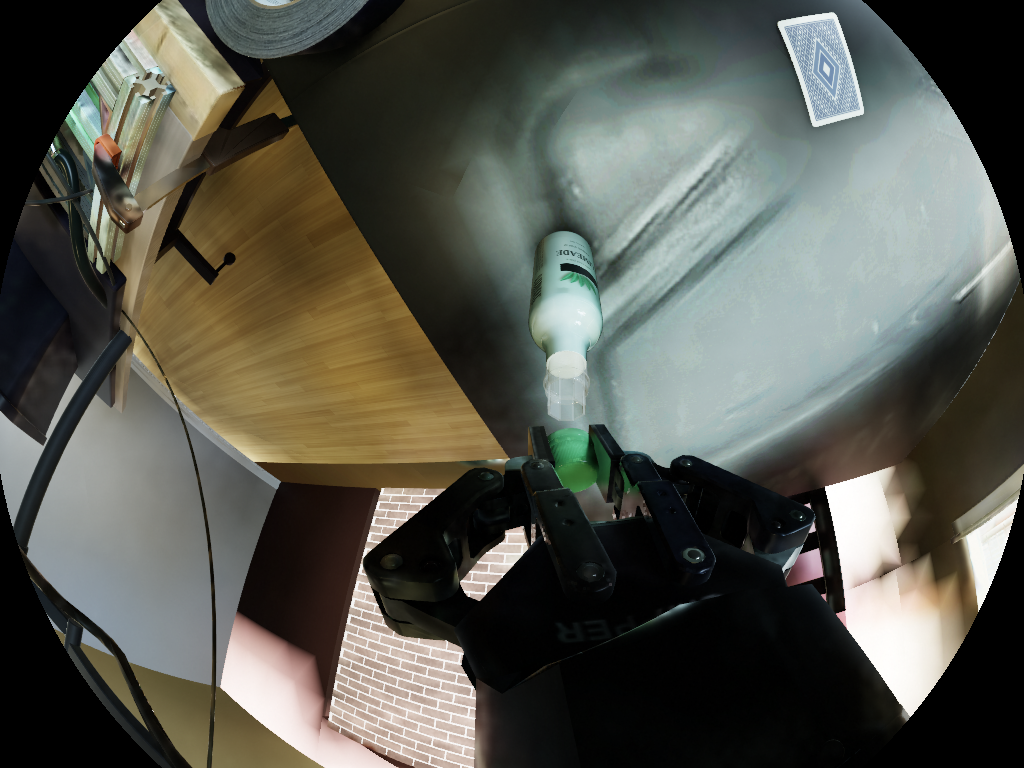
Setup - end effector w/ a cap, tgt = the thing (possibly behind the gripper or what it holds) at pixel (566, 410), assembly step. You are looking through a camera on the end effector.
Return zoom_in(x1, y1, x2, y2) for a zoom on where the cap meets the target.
zoom_in(510, 360, 630, 480)
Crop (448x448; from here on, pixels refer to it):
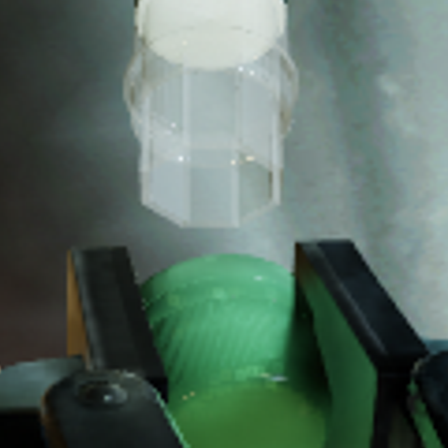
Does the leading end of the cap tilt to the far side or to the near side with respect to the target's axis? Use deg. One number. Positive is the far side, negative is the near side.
10.3
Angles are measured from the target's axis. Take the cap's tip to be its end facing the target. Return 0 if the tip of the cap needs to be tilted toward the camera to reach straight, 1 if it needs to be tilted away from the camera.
0
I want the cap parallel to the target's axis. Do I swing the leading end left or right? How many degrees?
10.1° right
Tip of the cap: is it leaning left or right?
Left.
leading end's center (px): (210, 321)
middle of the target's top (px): (211, 186)
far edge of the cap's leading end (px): (212, 381)
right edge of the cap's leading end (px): (307, 308)
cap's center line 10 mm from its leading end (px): (224, 381)
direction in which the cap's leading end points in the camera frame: [-0.06, -0.62, 0.78]
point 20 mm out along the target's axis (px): (210, 312)
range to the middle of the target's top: 18.4 cm
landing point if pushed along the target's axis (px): (211, 185)
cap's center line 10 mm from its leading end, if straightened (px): (209, 390)
